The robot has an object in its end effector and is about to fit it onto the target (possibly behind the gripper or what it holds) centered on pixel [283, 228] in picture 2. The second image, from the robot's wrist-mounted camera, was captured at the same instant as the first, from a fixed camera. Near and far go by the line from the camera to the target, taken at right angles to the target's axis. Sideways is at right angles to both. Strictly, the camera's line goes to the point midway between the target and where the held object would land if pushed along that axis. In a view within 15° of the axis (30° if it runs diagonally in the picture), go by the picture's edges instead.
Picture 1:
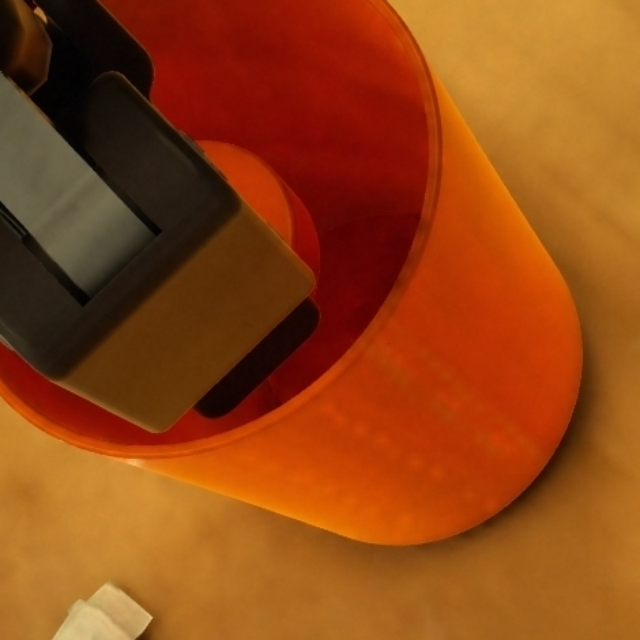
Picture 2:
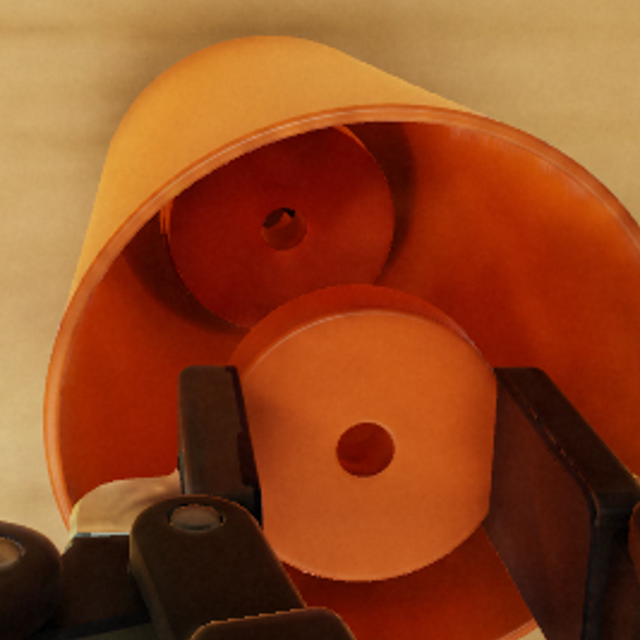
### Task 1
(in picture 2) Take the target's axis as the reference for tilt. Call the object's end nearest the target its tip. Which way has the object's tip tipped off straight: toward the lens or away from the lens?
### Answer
Away from the lens, by 5.3°.
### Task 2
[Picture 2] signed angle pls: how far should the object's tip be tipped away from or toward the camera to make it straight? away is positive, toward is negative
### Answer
-5.3°
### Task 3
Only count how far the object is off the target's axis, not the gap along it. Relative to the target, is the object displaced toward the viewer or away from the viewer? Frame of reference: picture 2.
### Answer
Away from the viewer
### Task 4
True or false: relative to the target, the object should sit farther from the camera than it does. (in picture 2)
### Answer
False
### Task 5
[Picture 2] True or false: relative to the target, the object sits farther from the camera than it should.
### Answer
True
